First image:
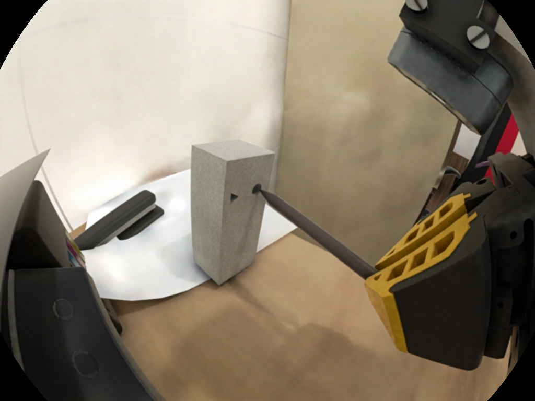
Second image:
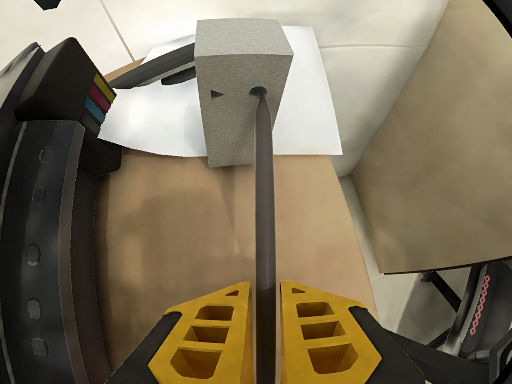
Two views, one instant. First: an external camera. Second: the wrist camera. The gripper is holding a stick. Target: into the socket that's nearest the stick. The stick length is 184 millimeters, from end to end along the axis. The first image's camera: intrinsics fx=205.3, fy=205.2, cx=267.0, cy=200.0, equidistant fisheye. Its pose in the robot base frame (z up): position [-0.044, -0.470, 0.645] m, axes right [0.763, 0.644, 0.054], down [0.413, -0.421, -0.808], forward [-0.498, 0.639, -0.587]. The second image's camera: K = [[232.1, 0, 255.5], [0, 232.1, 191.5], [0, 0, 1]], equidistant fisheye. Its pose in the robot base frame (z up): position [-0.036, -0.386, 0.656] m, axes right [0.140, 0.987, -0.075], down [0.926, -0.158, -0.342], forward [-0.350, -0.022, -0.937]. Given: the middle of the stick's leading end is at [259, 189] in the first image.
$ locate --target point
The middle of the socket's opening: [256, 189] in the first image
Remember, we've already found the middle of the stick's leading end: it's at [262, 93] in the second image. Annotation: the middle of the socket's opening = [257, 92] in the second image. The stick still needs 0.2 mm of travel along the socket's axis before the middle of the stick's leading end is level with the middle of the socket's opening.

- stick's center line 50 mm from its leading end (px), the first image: [313, 230]
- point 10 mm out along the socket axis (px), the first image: [267, 195]
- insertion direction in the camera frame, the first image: [-0.76, -0.41, 0.50]
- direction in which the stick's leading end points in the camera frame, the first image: [-0.66, -0.52, 0.55]
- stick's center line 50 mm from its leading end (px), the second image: [264, 182]
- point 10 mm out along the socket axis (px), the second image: [260, 106]
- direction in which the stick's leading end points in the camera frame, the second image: [-0.01, -0.96, 0.29]
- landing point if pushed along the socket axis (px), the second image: [262, 93]
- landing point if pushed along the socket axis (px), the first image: [259, 189]
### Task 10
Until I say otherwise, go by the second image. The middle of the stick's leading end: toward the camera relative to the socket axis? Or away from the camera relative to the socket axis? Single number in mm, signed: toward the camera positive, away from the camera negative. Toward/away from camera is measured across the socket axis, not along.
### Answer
-0.7
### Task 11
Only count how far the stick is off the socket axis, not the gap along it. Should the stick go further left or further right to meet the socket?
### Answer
left
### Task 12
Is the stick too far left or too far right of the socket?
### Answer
right
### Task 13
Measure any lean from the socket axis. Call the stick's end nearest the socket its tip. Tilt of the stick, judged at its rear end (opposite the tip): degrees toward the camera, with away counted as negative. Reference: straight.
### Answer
-3°
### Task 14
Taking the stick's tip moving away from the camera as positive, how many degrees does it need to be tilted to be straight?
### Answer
3°
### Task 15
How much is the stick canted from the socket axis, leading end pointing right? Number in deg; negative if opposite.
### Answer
8
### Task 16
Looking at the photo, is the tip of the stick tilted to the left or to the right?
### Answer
To the right.
